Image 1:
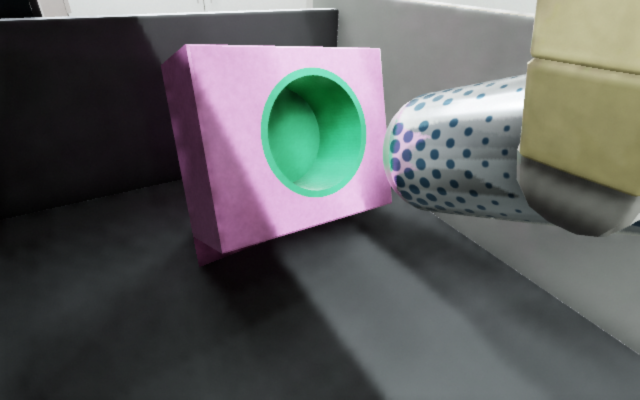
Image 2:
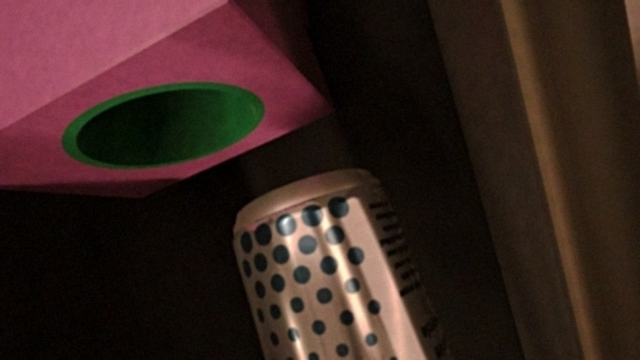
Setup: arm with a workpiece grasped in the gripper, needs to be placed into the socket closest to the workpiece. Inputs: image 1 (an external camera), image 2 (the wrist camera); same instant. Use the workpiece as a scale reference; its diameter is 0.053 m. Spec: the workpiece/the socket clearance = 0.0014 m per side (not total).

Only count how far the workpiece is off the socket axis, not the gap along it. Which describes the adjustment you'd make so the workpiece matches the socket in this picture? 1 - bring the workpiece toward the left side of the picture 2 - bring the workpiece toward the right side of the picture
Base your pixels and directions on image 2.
1
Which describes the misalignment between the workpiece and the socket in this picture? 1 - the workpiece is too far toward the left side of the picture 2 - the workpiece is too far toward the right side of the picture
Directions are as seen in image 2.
2
